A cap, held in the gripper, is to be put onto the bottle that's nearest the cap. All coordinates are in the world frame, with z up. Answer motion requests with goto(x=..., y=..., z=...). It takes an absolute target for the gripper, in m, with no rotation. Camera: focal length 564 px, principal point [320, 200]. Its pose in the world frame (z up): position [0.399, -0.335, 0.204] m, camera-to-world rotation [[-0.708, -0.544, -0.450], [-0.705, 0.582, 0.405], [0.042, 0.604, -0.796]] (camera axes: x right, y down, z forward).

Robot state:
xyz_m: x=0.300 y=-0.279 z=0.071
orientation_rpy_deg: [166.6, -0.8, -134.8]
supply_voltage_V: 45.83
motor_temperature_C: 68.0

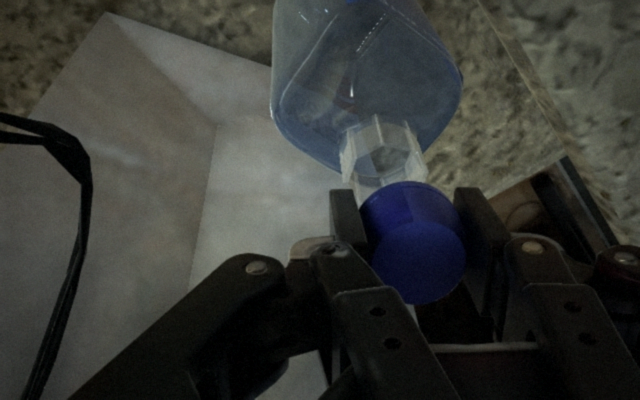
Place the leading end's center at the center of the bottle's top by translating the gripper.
goto(x=0.310, y=-0.283, z=0.058)

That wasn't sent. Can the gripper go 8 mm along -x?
goto(x=0.292, y=-0.279, z=0.071)
